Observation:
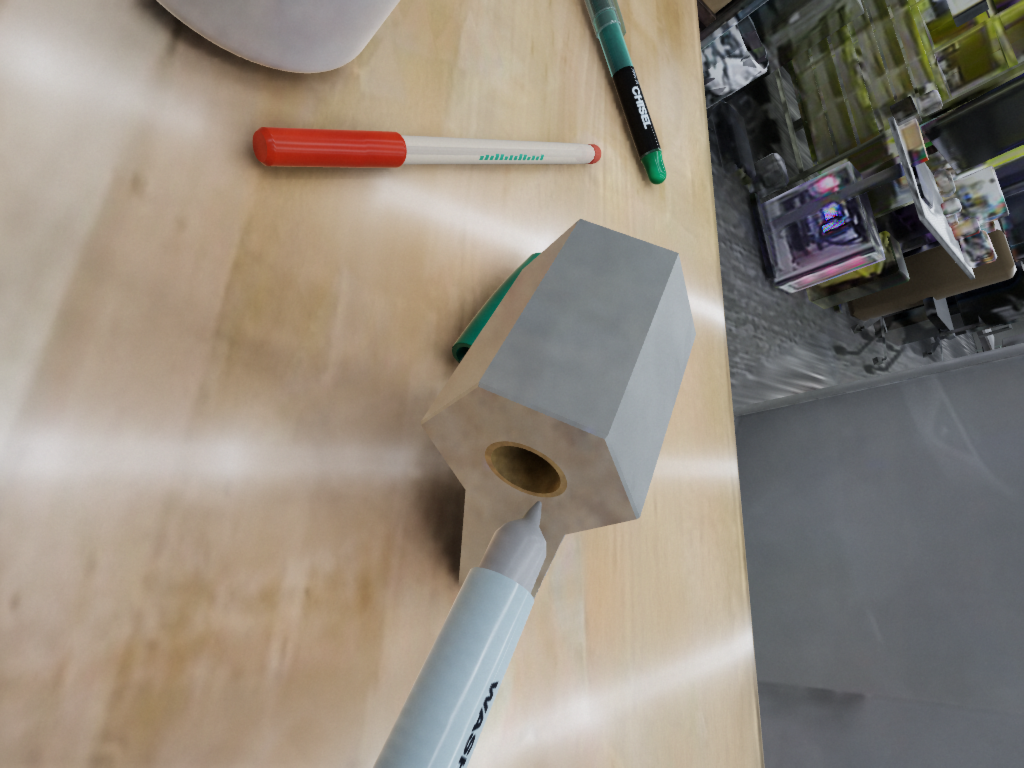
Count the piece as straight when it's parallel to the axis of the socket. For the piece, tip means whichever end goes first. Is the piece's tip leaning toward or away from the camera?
It's leaning toward the camera.
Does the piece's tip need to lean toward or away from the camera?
It needs to lean away from the camera.
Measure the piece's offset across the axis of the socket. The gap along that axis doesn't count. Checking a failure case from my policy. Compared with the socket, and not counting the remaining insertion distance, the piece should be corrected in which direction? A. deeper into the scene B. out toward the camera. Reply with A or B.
B
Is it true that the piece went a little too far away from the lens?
Yes
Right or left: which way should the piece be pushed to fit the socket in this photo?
It should be pushed to the left.
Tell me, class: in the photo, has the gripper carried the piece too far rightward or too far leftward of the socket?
It has carried it too far rightward.
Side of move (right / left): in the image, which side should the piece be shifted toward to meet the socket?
Left
